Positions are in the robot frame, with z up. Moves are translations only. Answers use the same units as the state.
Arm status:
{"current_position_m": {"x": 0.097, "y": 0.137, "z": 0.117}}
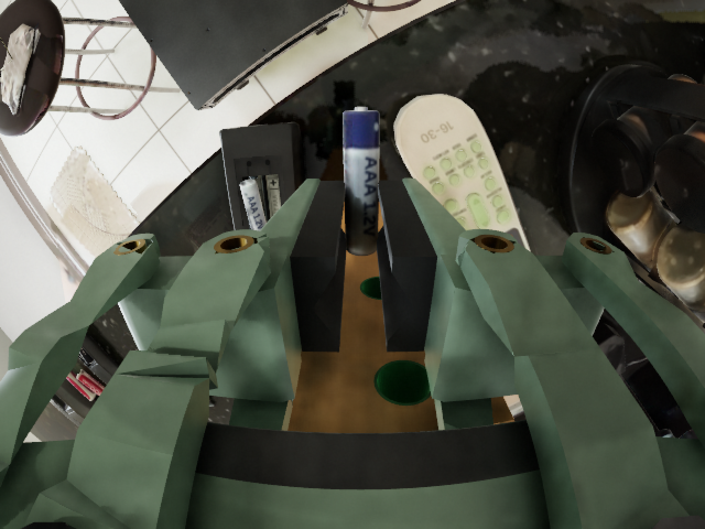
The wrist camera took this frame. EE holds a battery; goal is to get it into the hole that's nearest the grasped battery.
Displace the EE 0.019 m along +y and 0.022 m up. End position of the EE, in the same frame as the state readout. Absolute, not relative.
{"x": 0.097, "y": 0.156, "z": 0.139}
